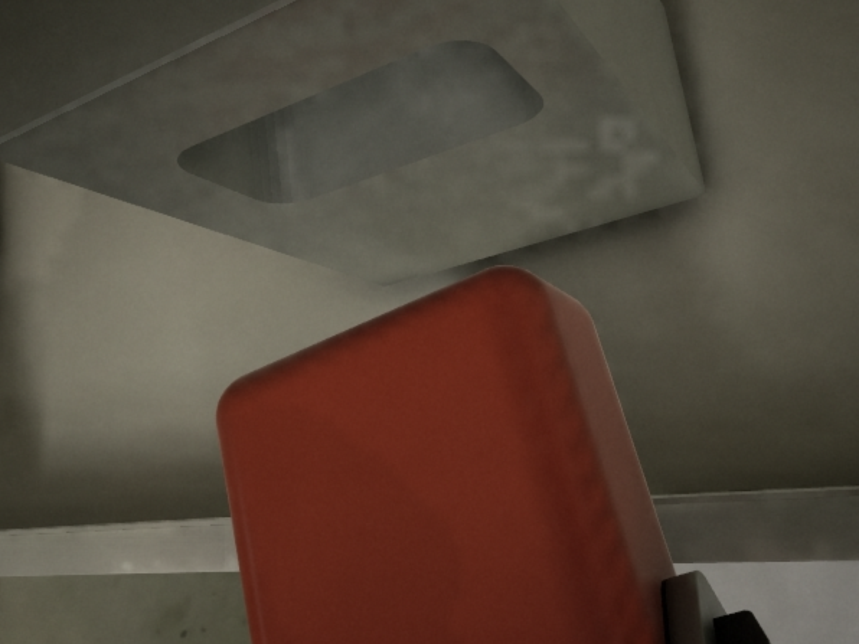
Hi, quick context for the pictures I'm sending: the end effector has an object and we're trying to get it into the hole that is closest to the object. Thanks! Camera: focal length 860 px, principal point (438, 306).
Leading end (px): (394, 334)
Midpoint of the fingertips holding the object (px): (499, 622)
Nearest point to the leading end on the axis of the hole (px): (383, 334)
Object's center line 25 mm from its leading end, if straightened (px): (411, 476)
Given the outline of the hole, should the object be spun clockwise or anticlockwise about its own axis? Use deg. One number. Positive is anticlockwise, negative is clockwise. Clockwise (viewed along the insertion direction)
0
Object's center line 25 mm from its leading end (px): (426, 471)
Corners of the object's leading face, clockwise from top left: (217, 378), (504, 251), (568, 290), (313, 395)
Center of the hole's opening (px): (359, 135)
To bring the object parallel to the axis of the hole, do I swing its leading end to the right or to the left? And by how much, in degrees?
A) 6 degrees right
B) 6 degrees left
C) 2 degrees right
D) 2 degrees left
A
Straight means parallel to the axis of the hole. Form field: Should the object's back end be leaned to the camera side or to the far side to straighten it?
The back end should be leaned 6° to the far side.
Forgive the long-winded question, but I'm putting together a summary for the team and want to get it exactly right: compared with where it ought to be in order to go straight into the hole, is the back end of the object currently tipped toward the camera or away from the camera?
Toward
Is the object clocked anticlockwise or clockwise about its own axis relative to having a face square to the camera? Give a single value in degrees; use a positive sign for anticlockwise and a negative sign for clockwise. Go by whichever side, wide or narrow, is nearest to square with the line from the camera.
+28
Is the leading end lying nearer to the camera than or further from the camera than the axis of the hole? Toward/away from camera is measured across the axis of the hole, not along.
Further
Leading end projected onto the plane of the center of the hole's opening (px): (369, 138)
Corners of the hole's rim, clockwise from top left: (157, 160), (472, 27), (557, 111), (281, 209)
